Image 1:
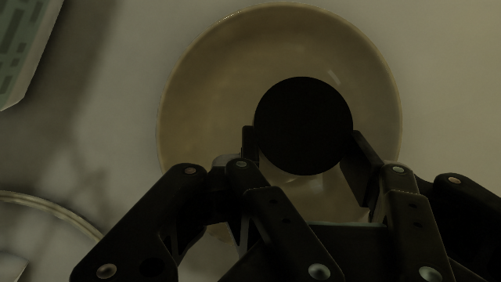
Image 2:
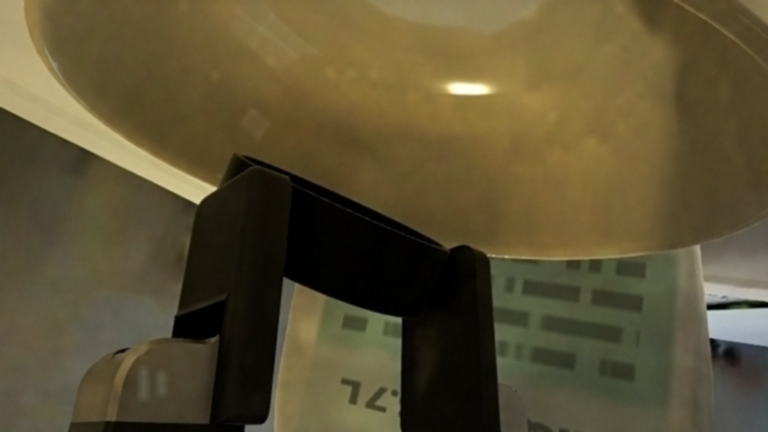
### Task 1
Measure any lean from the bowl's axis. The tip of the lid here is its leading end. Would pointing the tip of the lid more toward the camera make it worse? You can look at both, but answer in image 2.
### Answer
Yes
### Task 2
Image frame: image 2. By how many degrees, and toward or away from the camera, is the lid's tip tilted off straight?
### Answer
17 degrees, toward the camera.
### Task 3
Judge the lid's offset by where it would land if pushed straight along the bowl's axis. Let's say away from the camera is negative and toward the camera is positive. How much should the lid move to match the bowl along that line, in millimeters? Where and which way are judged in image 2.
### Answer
+1.3 mm
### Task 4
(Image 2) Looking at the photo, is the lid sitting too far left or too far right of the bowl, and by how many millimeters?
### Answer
Too far left, 8.9 mm
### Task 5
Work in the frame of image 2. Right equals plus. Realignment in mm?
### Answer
8.9 mm
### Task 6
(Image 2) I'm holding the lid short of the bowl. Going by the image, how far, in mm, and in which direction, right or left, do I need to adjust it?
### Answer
8.9 mm, right
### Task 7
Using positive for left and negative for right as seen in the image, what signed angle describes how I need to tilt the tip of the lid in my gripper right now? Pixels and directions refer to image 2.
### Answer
12°
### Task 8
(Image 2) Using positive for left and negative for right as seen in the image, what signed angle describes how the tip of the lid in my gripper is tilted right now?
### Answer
-12°
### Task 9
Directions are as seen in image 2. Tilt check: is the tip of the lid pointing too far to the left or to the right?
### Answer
right
